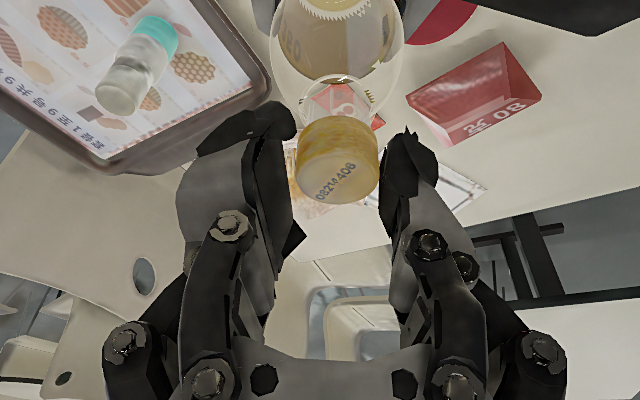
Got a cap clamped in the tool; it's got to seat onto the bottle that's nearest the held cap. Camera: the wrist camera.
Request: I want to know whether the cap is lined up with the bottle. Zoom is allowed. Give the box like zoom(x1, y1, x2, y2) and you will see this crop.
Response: zoom(280, 80, 400, 200)
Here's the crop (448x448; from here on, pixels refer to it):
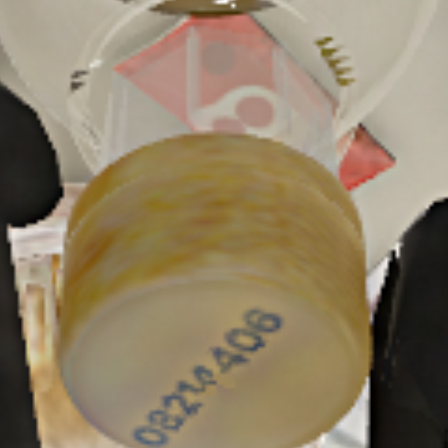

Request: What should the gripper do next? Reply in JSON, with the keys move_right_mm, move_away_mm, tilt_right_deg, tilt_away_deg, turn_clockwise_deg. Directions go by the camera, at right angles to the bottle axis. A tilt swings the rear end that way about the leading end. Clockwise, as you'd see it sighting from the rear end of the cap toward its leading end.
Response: {"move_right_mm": 0.3, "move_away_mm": -3.3, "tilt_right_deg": 0, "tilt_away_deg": -2, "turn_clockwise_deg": 0}
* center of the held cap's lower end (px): (213, 246)
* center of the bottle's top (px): (216, 212)
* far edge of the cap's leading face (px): (213, 344)
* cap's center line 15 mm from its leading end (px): (213, 362)
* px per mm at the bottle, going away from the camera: 7.9
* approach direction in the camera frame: [0.03, -0.78, 0.62]
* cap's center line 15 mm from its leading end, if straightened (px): (213, 359)
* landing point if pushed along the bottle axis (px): (213, 238)
